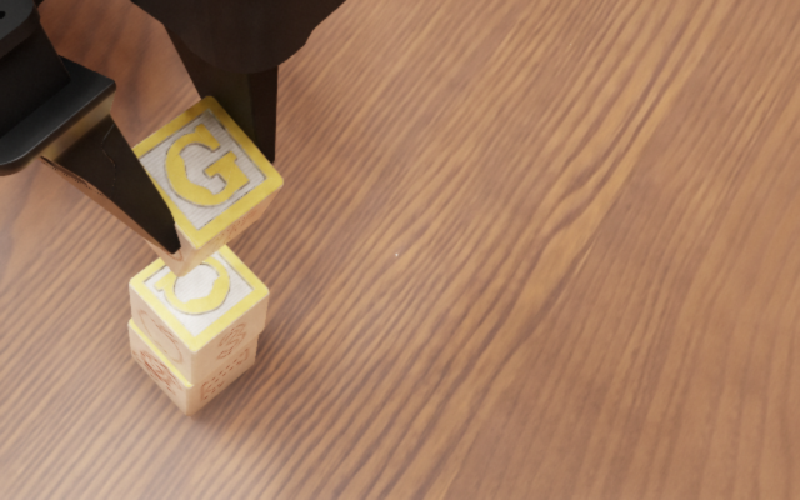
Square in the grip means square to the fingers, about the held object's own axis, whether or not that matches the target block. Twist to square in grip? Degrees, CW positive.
-5°

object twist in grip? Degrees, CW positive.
+5°

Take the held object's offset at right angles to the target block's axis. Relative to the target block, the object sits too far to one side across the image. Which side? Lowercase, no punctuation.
left

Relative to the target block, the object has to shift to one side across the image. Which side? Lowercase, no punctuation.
right

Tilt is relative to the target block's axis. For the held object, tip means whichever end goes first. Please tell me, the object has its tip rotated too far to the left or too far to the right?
Too far to the left.

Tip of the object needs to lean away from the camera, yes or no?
No

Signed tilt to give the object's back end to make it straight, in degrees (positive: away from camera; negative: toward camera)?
+10°

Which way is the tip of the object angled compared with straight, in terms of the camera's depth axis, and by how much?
Away from the camera, 10°

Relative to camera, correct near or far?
Near

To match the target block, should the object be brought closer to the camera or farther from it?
Closer
